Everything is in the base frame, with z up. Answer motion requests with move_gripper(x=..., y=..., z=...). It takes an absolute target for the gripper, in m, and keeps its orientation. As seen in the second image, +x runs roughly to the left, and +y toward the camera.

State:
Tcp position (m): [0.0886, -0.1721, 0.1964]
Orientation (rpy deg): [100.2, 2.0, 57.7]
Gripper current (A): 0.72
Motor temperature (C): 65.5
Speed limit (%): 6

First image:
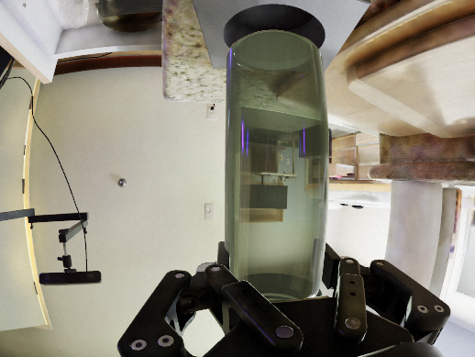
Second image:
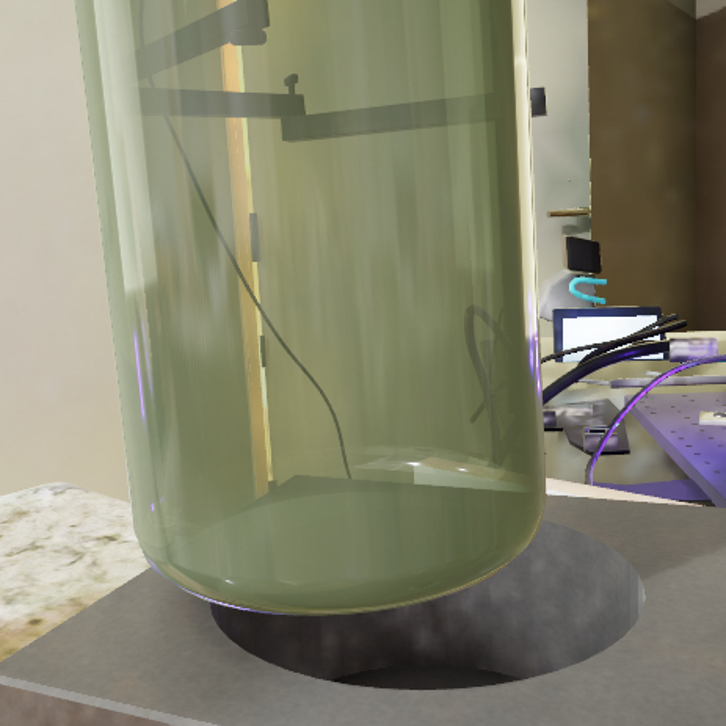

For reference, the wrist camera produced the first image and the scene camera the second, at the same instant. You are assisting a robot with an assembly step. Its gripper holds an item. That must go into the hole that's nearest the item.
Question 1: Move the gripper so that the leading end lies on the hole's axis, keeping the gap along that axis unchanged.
move_gripper(x=0.0762, y=-0.1663, z=0.1964)
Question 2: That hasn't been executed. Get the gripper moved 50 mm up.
move_gripper(x=0.0886, y=-0.1721, z=0.2464)
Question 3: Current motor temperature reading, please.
65.5 C
